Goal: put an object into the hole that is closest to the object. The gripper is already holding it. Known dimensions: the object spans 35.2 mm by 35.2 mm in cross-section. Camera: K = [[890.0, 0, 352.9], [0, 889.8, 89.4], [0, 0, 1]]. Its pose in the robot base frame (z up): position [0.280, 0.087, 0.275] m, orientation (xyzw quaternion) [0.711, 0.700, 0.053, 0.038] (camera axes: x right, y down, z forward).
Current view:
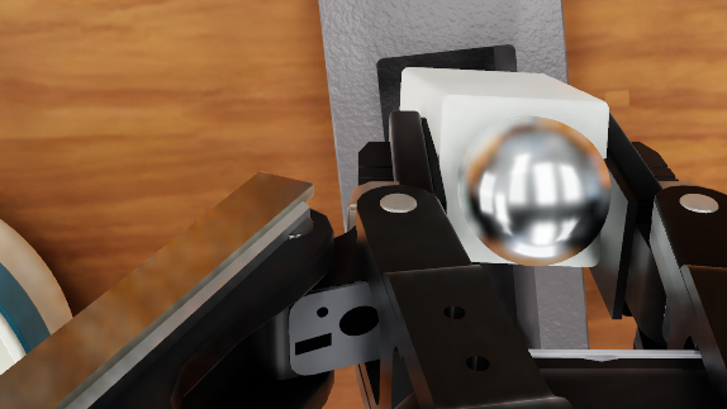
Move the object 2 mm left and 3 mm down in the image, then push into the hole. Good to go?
No. That move goes the wrong way. Swing the object's rear end 5 deg down in the image, pivoting on its leading end. Turn it 9 deg counterclockwise, as seen from its rear end. Shift the object 2 mm left and 3 mm up in the image. Then push it straight in.

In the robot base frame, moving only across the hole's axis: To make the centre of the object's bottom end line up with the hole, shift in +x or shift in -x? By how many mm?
-x, 3 mm

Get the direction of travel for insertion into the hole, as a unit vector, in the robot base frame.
[0.00, 0.00, -1.00]

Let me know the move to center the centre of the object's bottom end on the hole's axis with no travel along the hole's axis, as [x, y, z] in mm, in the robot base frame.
[-2.8, -2.3, 0.0]

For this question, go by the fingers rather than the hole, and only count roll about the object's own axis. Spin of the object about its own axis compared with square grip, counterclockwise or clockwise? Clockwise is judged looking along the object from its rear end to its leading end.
clockwise
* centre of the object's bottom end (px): (471, 143)
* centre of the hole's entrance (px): (452, 120)
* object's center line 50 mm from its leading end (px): (510, 172)
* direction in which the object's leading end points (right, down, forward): [-0.01, -0.05, 1.00]

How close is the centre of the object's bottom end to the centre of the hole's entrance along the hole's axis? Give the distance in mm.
Can't tell exactly when looking along the axis: roughly 7 to 31 mm. A look from the side would settle it.
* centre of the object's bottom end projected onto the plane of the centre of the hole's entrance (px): (460, 130)
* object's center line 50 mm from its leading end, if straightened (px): (513, 194)
